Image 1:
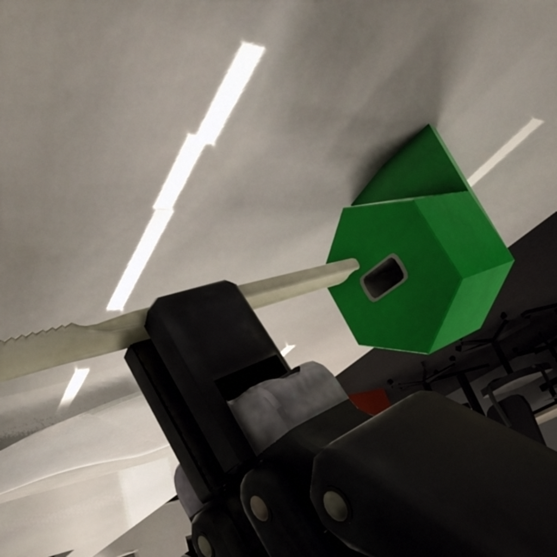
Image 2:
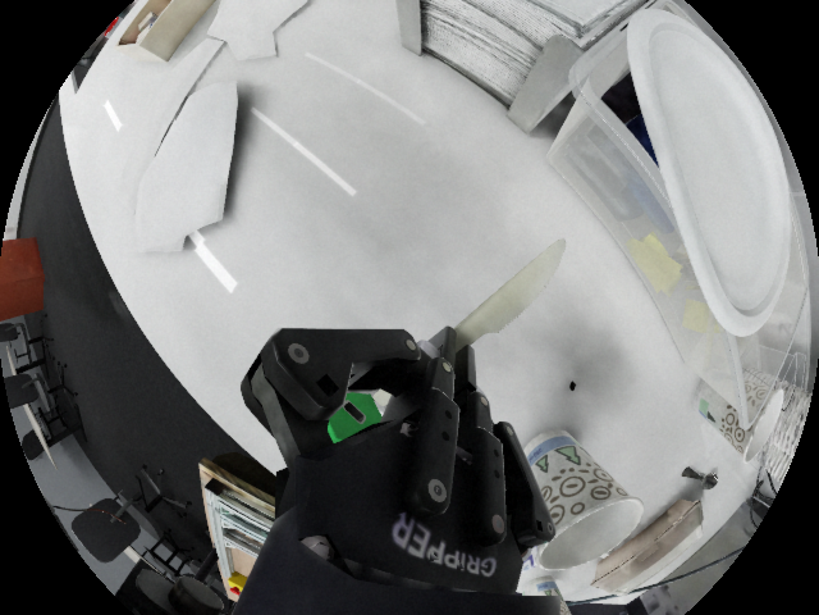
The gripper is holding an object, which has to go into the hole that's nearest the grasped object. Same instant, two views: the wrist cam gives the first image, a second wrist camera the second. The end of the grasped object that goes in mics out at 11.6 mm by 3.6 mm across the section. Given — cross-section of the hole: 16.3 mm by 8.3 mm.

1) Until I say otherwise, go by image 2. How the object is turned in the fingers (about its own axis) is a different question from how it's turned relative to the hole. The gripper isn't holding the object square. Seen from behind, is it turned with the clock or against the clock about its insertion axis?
It's turned with the clock.
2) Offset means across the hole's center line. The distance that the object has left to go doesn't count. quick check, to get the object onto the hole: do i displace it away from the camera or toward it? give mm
toward the camera, 5.1 mm
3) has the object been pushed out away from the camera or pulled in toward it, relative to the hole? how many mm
pushed out away from the camera, 5.1 mm
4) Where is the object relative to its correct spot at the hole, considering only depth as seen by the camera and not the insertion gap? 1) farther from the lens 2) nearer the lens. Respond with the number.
1
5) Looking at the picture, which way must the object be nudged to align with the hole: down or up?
Up
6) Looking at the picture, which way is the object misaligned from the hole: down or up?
Down
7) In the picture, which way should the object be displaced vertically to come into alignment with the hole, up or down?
Up
